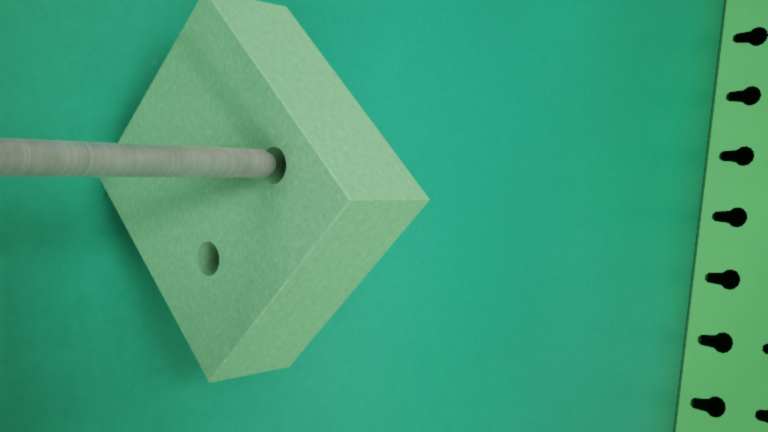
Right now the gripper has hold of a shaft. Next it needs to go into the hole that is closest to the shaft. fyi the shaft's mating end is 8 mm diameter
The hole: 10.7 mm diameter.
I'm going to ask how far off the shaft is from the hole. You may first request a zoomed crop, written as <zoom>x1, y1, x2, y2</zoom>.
<zoom>180, 100, 310, 230</zoom>
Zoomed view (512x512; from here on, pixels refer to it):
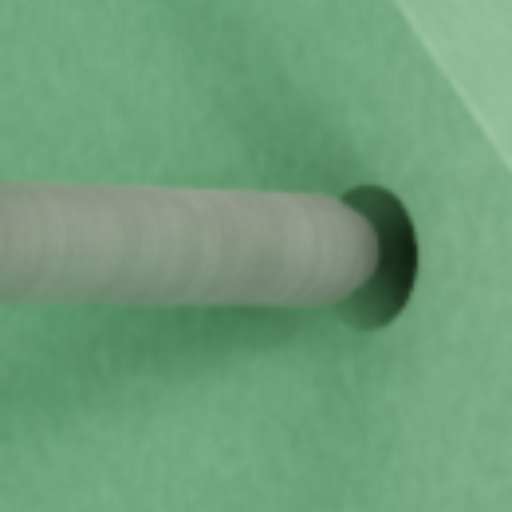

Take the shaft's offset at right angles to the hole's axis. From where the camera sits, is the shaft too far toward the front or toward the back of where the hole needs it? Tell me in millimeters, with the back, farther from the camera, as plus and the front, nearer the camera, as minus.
-0.6 mm

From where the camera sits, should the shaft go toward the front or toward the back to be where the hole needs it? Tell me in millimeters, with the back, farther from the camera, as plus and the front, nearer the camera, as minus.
+0.6 mm

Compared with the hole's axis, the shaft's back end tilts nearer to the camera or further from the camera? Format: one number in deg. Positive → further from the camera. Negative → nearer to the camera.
-9

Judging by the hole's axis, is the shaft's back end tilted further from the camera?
No

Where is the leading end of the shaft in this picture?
(350, 250)

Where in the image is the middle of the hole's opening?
(367, 257)

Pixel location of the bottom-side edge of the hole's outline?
(365, 330)

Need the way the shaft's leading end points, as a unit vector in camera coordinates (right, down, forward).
[0.52, -0.03, 0.85]

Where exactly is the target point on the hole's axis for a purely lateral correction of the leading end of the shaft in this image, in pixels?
(344, 256)

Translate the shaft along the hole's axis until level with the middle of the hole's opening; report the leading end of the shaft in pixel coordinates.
(373, 251)

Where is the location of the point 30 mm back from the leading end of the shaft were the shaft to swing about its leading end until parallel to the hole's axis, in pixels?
(12, 240)
